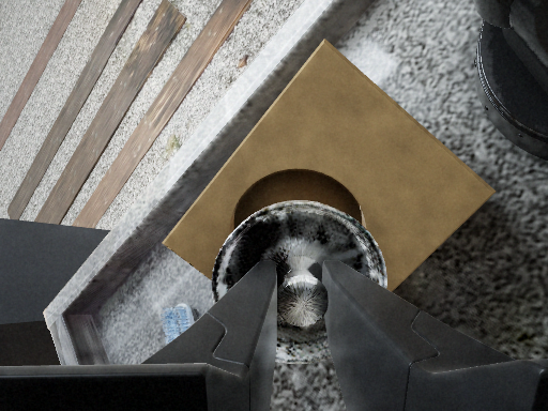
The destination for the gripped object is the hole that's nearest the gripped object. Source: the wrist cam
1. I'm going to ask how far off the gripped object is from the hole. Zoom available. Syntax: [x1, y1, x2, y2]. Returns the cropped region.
[150, 110, 450, 410]
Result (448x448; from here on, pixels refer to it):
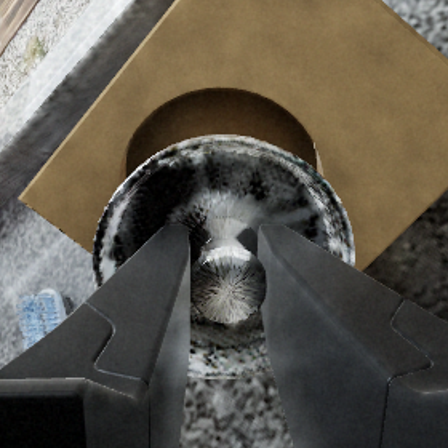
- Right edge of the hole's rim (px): (323, 190)
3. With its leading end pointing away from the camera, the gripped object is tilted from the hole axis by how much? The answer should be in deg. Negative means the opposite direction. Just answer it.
2
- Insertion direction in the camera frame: [0.06, -0.28, 0.96]
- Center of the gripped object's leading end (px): (220, 246)
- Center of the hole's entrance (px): (220, 188)
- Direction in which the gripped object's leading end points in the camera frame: [-0.02, -0.25, 0.97]
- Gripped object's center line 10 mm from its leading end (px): (225, 271)
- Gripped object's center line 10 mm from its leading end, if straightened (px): (219, 272)
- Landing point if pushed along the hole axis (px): (221, 188)
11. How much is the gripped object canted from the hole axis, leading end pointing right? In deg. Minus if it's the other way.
-5
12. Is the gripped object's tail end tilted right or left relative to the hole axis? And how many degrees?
5 degrees right
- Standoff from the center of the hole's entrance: 30.0 mm
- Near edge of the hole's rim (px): (222, 87)
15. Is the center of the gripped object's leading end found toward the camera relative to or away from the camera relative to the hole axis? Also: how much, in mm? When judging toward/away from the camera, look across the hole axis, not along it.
0.2 mm away
